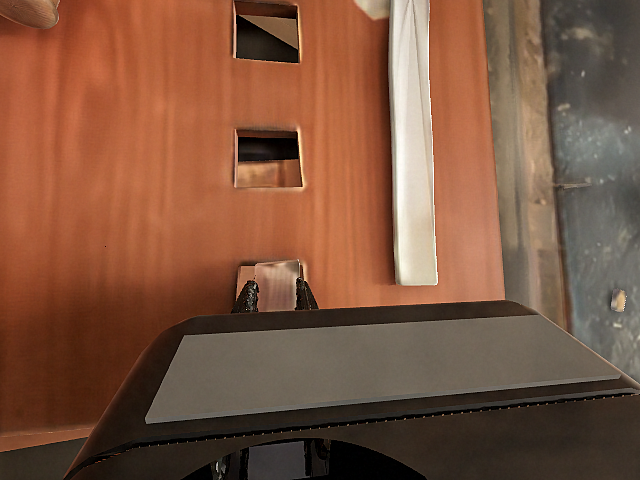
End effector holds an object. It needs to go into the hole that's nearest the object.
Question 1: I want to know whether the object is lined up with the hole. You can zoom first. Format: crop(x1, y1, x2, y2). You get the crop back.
crop(190, 220, 360, 390)
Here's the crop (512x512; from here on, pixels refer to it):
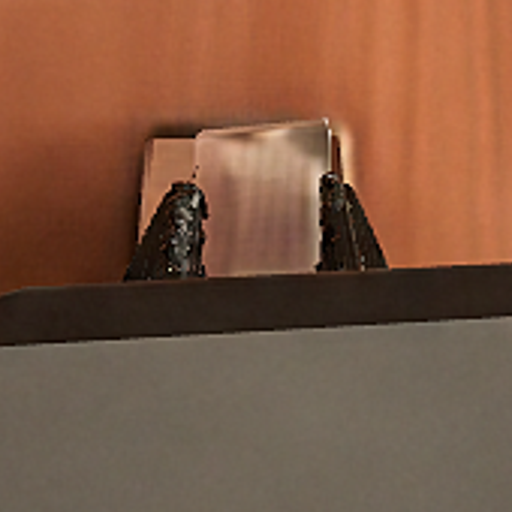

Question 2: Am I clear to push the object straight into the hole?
Not yet. Tilt the object's rear end 10 deg up in the image, pivoting on its leading end. Shift the object 3 mm left and 1 mm down in the image. Then push it straight in.
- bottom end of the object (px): [261, 220]
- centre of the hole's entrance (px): [241, 226]
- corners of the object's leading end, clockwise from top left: [189, 122], [328, 117], [331, 313], [196, 321]
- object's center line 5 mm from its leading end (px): [261, 229]
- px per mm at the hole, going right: 6.0
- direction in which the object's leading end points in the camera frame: [-0.13, -0.11, 0.99]

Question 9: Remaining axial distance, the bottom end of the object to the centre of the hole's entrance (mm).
Hard to tell from nearly end-on: probably 0 to 12 mm. A look from the side would help.
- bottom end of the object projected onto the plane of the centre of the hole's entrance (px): [262, 217]
